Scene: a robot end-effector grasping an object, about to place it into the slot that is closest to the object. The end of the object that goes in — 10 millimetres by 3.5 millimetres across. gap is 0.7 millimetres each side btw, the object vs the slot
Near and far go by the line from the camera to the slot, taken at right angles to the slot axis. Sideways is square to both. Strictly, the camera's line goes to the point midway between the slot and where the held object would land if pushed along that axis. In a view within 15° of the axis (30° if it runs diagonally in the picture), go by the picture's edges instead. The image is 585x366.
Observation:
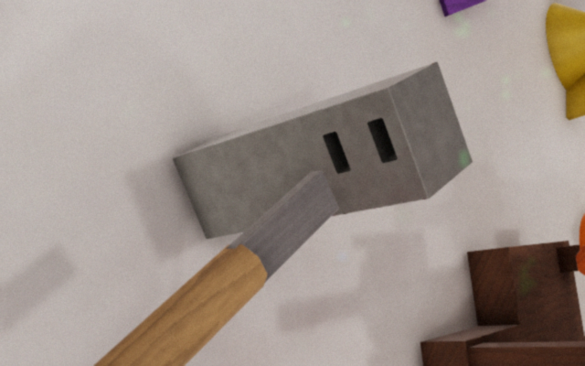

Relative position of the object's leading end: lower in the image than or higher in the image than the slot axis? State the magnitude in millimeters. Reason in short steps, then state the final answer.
Leading end at [325, 189], slot at [382, 140]
Gap along the axis ≈ 28.5 mm
Pushed straight in, it lands at [387, 148]
Its miss has a component of 9.6 px down in the image
Scale that way ≈ 3.95 px/mm
Offset = 9.6 / 3.95 = 2.4 mm
Final answer: Lower, 2.4 mm

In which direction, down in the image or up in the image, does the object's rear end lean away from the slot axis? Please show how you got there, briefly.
Leading end at [325, 189]
50 mm back along its center line: [169, 338]
If it were straight, that would be at [162, 296]
The difference has a component of 39.6 px down in the image
At about 5.77 px/mm, that's 39.6 / 5.77 = 6.9 mm
Its rear end leans asin(6.9 / 50) = 8° that way, so its leading end points up in the image
Final answer: Down

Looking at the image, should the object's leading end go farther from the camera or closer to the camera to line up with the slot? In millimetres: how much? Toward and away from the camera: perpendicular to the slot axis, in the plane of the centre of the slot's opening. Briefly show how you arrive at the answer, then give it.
Leading end at [325, 189], slot at [382, 140]
Gap along the axis ≈ 28.5 mm
Pushed straight in, it lands at [387, 148]
Its miss has a component of 0.5 px closer to the camera
Scale that way ≈ 3.25 px/mm
Offset = 0.5 / 3.25 = 0.2 mm
Final answer: Farther, 0.2 mm

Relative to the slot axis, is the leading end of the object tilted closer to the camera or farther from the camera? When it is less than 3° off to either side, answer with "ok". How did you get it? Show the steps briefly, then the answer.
If it were straight, the object would be seen about 42° from end-on
It's seen about 50° from end-on
Its rear end leans 50 - 42 = 8° farther from the camera, so its leading end points closer to the camera
Final answer: Closer

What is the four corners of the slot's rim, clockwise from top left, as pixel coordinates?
[366, 122], [382, 117], [397, 159], [382, 163]

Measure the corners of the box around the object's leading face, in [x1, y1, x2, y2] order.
[311, 169, 340, 208]

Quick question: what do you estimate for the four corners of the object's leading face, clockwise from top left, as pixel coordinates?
[311, 170], [322, 169], [340, 208], [328, 208]

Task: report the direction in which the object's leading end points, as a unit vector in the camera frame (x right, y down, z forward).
[0.59, -0.52, 0.62]
